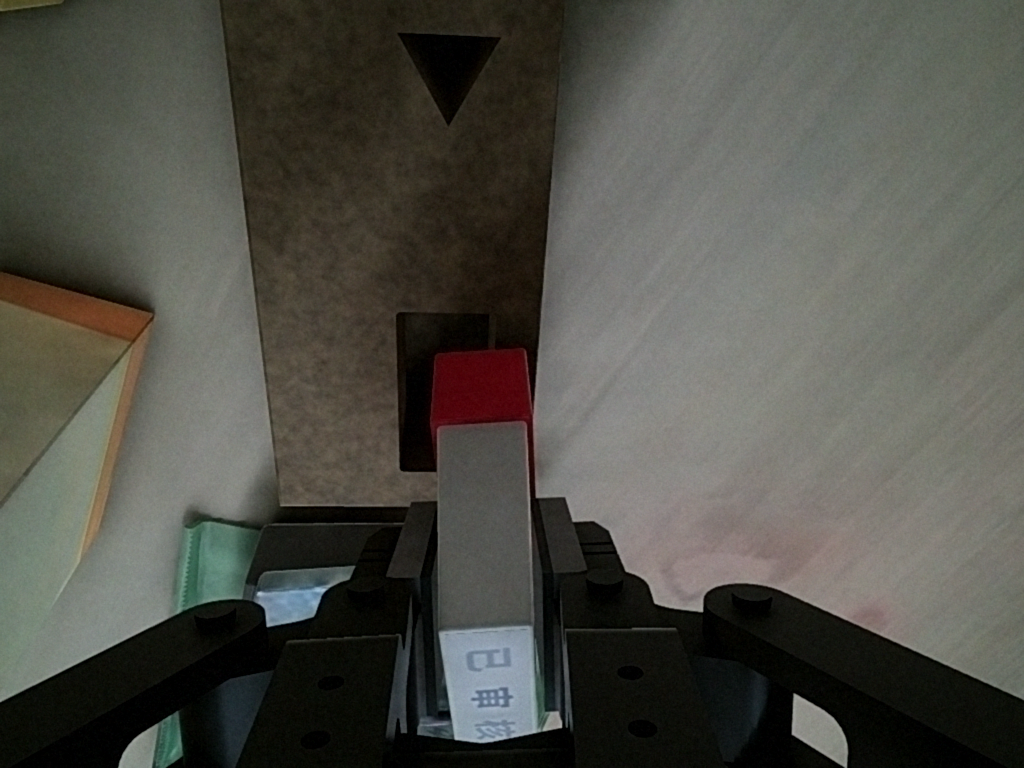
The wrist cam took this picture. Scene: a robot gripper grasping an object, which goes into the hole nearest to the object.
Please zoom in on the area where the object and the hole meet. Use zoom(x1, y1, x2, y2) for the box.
zoom(40, 120, 610, 690)
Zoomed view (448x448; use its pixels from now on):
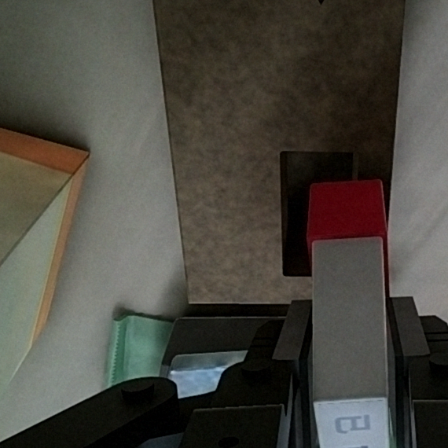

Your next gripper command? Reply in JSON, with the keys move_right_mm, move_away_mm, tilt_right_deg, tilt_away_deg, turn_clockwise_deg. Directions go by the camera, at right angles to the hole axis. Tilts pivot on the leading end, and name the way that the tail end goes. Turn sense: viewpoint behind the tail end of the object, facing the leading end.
{"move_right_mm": -8.5, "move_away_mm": -3.9, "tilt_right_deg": 1, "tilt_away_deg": -5, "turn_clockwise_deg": 6}

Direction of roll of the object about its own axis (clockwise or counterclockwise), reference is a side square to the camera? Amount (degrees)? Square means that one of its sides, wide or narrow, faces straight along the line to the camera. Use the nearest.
counterclockwise, 2.5 degrees

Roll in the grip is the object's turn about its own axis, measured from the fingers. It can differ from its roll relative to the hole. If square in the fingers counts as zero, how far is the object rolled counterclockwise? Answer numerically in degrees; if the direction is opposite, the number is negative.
1.8
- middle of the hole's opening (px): (318, 217)
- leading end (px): (350, 239)
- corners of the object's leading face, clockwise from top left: (309, 182), (381, 178), (386, 289), (323, 293)
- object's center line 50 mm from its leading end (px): (354, 390)
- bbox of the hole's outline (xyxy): [279, 150, 358, 276]
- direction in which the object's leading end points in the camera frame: [-0.04, -0.58, 0.81]
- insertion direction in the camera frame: [-0.06, -0.51, 0.86]
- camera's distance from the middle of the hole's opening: 17.4 cm
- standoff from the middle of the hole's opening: 5.0 mm
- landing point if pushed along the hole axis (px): (350, 229)
